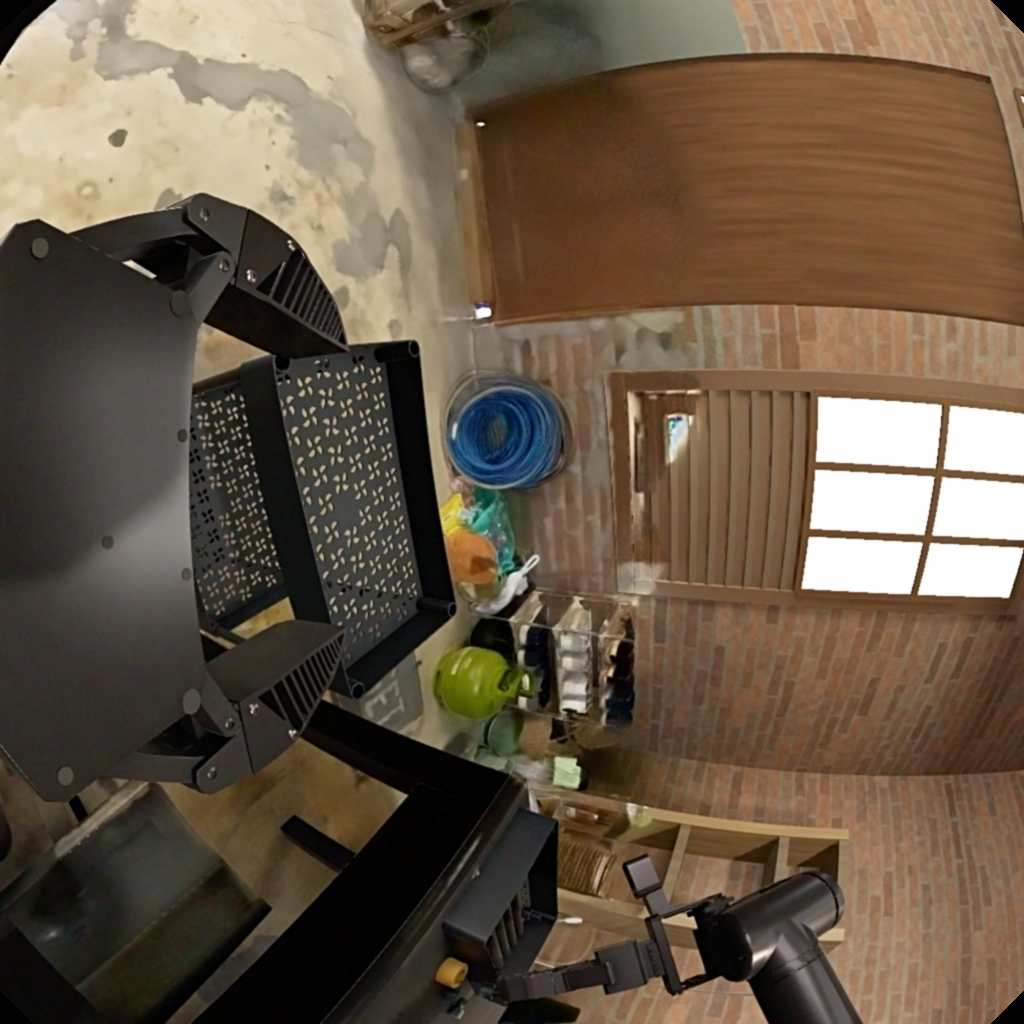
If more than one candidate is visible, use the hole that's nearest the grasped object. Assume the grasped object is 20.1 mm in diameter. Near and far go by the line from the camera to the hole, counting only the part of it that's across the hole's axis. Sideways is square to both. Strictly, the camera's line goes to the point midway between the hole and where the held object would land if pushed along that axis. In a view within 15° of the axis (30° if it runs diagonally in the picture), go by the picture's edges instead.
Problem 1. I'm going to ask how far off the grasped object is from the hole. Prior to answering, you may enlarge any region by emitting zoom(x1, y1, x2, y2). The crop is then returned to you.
zoom(410, 924, 510, 1024)
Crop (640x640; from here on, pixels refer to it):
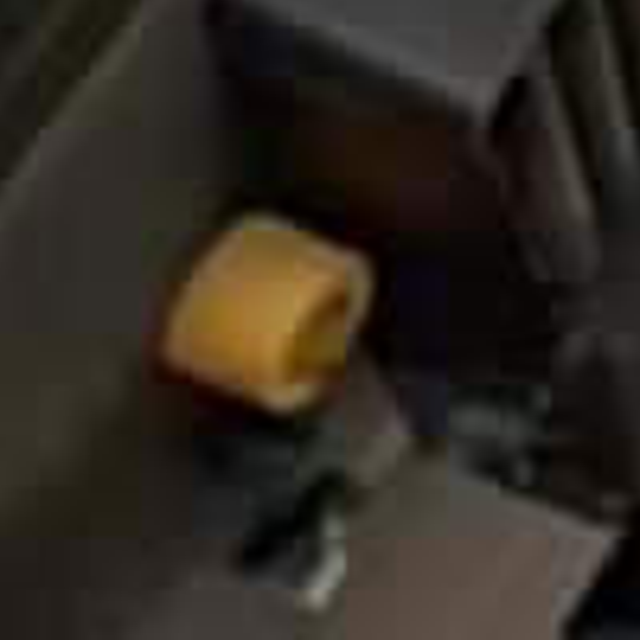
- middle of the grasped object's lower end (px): [453, 419]
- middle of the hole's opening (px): [321, 337]
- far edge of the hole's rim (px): [337, 344]
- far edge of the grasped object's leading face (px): [458, 423]
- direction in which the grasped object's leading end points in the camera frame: [-0.98, -0.07, 0.19]
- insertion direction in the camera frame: [-0.89, -0.05, 0.45]
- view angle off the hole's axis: 73 degrees
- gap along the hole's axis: 30 mm
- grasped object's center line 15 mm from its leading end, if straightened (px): [531, 451]
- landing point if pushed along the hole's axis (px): [298, 351]
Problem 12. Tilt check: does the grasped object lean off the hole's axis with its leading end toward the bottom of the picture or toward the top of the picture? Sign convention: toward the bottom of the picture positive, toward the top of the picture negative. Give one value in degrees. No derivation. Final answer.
+13
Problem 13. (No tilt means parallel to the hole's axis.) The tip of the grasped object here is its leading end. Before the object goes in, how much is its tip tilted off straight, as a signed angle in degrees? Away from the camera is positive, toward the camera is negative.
-9°
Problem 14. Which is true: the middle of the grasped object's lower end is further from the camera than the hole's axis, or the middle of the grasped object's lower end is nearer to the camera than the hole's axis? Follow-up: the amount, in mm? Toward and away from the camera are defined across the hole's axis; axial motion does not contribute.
Can't tell exactly from this view: somewhere between 13 mm nearer and 3 mm further. A closer look or another angle would help.
